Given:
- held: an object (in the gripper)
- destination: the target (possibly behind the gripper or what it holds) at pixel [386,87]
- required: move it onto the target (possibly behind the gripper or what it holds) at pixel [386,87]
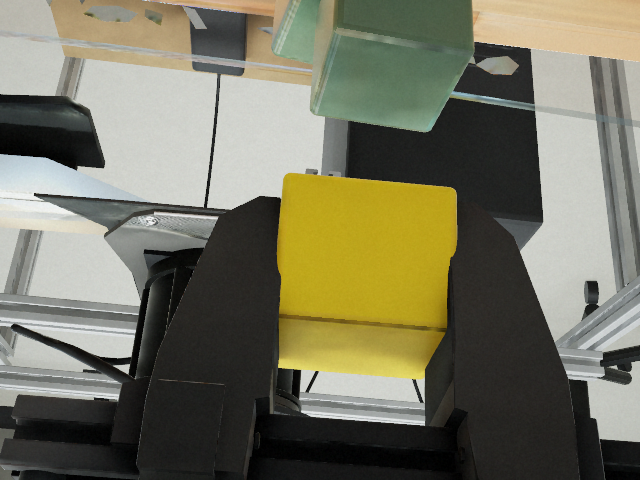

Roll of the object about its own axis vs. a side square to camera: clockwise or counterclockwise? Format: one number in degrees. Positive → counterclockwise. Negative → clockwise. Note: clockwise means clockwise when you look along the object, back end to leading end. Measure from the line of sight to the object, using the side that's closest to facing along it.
-6

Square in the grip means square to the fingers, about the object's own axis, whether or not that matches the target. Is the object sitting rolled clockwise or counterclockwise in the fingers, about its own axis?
Clockwise

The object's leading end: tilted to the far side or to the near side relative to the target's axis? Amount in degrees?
0°

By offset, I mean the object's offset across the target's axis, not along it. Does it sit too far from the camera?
No.

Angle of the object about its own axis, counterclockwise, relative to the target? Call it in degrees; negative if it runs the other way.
6

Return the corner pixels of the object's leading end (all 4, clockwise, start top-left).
(283, 169), (459, 185), (425, 256), (280, 243)

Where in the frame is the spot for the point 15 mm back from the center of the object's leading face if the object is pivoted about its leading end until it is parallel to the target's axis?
(358, 291)

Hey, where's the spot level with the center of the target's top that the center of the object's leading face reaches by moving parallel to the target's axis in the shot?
(367, 75)

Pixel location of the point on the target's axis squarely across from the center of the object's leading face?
(382, 227)
